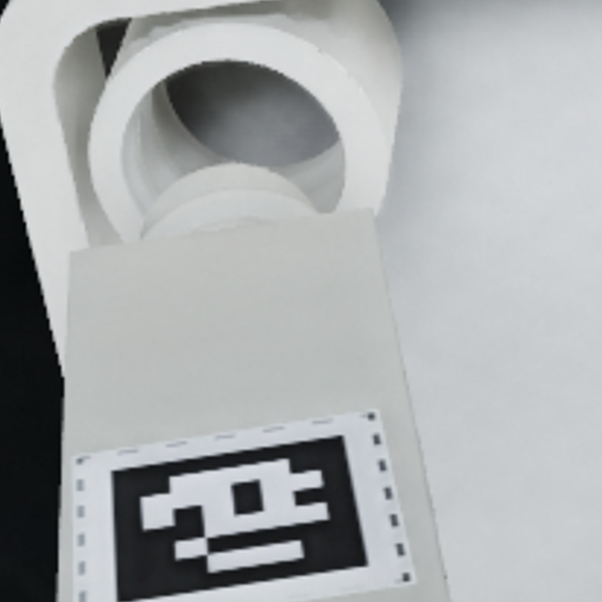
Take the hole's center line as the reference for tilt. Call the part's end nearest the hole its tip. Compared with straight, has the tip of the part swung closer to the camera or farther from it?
farther

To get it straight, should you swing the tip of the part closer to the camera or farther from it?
closer

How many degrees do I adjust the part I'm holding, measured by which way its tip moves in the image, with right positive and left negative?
8.6°

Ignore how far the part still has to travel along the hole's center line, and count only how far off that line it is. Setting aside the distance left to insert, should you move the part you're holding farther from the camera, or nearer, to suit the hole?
Nearer

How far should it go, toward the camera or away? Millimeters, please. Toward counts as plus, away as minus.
+7.4 mm

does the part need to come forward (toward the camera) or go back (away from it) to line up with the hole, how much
forward, 7.4 mm

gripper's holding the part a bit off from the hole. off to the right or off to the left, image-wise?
to the right

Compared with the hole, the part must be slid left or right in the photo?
Left
